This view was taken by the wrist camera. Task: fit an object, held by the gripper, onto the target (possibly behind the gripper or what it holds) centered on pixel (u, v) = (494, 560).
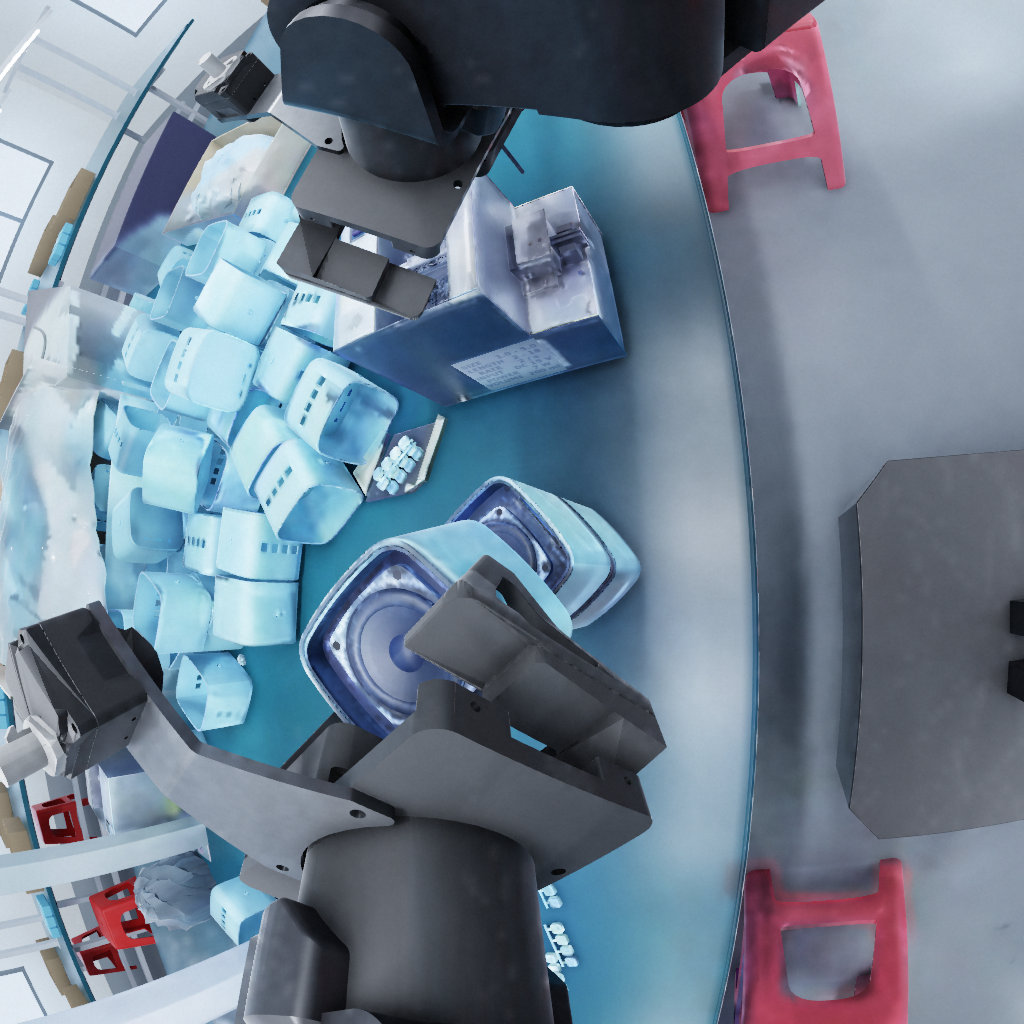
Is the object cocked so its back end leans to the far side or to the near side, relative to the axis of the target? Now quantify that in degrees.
near side, 9°
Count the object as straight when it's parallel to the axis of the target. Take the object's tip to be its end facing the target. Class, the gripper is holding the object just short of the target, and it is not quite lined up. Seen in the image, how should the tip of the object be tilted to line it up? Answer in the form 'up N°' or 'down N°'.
down 12°
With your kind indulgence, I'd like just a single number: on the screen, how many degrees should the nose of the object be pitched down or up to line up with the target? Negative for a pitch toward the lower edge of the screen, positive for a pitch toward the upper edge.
-12°
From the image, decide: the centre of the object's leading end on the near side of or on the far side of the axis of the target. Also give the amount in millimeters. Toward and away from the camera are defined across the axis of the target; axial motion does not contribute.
near side, 13.4 mm
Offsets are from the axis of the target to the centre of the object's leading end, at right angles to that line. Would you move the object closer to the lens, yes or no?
No
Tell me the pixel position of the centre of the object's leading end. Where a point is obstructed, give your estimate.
x=472, y=620
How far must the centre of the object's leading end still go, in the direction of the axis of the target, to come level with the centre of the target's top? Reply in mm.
44.2 mm
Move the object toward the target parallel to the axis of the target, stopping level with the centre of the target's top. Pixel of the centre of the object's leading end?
x=518, y=615
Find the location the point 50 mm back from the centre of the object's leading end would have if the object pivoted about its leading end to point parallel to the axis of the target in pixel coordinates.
x=400, y=628
